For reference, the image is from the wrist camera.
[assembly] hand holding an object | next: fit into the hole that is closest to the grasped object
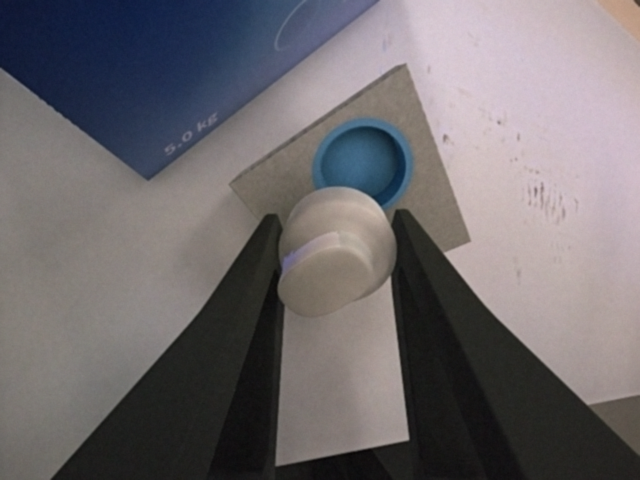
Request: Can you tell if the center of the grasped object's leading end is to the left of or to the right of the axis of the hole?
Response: left
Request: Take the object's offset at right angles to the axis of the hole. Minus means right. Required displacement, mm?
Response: -12.8 mm
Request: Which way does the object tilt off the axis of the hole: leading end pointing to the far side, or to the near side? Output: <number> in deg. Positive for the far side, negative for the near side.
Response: 5
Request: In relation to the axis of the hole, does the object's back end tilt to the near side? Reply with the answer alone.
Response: yes
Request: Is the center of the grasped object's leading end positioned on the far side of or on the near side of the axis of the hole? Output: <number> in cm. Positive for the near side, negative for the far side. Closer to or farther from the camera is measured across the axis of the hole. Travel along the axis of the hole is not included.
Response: -0.88
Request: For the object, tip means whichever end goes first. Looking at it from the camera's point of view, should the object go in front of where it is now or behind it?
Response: front
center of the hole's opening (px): x=361, y=172
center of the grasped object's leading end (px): x=336, y=236
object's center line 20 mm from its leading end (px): x=337, y=270
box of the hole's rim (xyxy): [318, 126, 405, 212]
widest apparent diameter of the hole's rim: 90 px
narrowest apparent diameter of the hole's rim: 83 px
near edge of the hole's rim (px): x=355, y=127
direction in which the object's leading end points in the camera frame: [0.05, -0.45, 0.89]
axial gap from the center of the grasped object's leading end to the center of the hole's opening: 3.29 cm
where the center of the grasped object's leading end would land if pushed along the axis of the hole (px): x=335, y=198
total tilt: 5°
